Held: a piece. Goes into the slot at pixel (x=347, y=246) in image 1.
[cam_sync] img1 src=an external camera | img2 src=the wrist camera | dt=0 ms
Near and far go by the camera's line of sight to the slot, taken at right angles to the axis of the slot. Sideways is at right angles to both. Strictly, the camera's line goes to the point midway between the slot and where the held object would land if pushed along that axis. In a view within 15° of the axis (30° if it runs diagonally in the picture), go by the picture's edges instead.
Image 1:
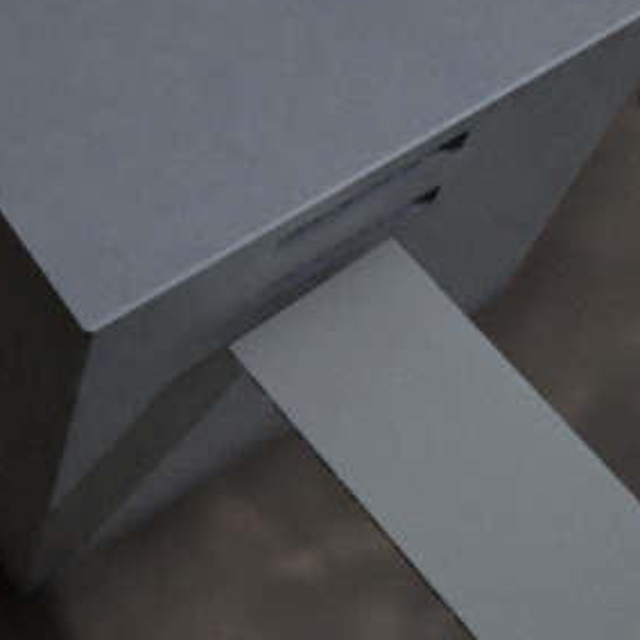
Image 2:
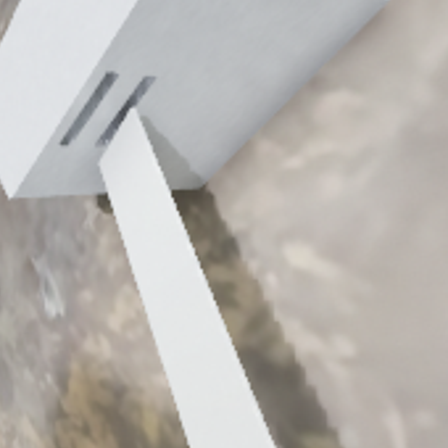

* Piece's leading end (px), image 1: (310, 293)
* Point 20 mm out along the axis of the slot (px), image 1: (461, 399)
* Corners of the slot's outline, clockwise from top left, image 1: (256, 293), (442, 183), (432, 201), (249, 310)
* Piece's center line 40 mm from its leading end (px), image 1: (562, 572)
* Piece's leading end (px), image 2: (115, 136)
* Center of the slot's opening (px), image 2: (123, 113)
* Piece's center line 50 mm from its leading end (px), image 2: (177, 303)
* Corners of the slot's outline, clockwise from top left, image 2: (145, 75), (157, 76), (105, 146), (93, 146)
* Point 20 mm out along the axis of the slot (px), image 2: (164, 170)
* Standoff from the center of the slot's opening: 2.2 mm
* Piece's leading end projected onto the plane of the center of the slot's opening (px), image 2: (111, 131)
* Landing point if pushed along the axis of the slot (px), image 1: (298, 276)

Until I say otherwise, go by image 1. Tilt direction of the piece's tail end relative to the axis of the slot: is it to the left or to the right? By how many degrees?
Right, 5°

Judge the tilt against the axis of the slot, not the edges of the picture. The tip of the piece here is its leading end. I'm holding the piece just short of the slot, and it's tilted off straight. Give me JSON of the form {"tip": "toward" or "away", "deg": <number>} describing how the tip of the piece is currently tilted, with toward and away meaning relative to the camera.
{"tip": "away", "deg": 15}

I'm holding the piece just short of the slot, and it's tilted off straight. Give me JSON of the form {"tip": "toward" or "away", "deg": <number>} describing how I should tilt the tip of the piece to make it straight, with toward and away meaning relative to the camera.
{"tip": "toward", "deg": 15}

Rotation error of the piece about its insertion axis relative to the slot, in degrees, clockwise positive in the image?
-8

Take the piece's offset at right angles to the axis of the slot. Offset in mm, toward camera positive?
2.2 mm

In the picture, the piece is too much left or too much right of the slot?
Too much left
